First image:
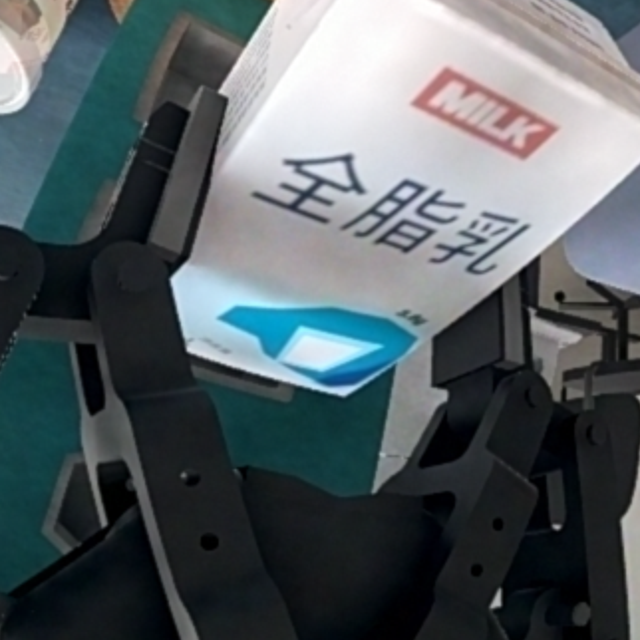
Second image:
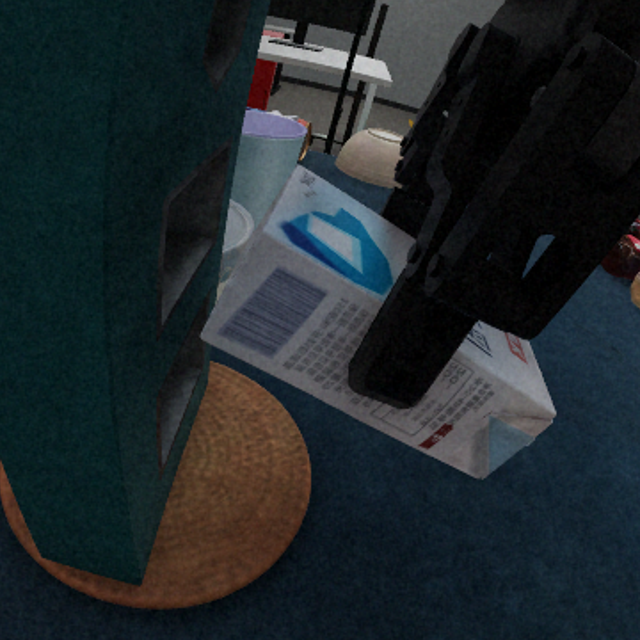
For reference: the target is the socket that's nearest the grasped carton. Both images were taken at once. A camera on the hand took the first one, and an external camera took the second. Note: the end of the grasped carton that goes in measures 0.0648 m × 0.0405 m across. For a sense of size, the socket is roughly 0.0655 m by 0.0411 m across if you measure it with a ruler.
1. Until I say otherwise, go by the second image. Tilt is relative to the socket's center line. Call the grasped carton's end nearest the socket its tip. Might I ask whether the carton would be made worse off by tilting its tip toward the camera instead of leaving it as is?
Yes

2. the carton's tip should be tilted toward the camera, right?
no

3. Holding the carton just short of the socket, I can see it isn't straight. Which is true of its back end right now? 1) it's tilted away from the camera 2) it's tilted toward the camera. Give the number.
1

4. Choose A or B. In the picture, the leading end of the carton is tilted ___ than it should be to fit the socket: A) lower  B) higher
B

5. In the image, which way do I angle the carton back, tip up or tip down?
Tip down

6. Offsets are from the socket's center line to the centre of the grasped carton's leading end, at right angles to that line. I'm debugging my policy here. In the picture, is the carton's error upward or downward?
Downward

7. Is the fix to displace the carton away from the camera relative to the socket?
Yes

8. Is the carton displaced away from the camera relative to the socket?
No

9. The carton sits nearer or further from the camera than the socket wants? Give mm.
Nearer, 8.8 mm.
